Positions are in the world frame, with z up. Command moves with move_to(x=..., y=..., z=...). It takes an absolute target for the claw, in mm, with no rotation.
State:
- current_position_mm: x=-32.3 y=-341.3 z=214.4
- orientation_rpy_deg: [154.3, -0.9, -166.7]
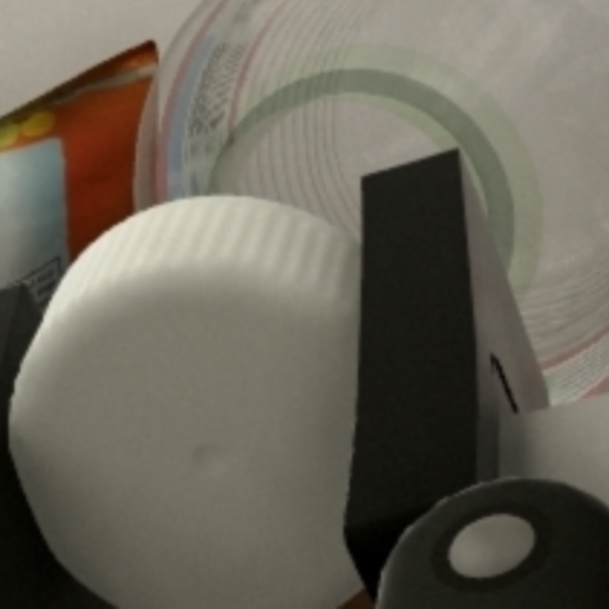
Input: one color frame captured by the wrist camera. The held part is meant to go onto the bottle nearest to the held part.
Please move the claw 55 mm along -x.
move_to(x=-87.3, y=-341.3, z=214.4)
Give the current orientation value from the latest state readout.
[154.3, -0.9, -166.7]
